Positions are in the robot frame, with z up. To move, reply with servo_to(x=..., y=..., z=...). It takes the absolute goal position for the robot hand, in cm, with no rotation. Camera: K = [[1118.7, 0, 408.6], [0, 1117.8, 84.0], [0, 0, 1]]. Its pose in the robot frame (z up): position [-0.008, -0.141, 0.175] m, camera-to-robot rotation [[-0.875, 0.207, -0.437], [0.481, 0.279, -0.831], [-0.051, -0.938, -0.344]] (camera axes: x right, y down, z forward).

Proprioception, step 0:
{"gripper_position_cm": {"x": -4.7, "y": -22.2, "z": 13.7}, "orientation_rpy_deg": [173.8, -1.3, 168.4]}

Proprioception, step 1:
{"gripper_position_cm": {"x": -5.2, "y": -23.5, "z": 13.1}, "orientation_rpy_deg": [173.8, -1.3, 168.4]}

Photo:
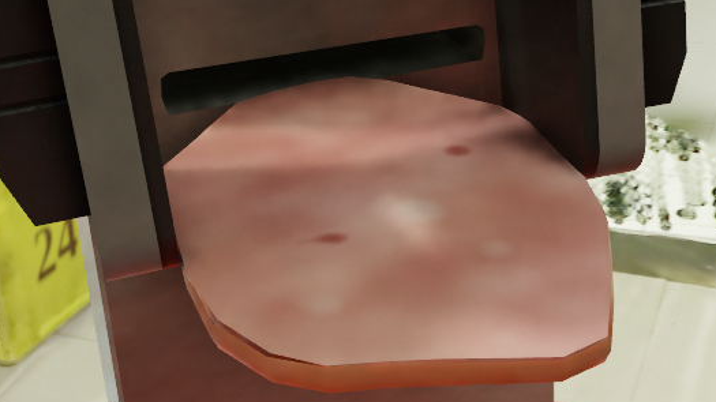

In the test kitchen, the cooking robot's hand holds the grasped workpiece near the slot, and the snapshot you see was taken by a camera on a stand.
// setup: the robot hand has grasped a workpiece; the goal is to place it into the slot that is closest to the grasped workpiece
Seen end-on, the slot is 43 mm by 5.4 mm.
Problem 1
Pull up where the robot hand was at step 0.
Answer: {"x": -4.7, "y": -22.2, "z": 13.7}

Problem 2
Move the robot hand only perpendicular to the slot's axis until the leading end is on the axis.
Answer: servo_to(x=-5.8, y=-23.4, z=13.3)

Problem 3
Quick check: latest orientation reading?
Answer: [173.8, -1.3, 168.4]
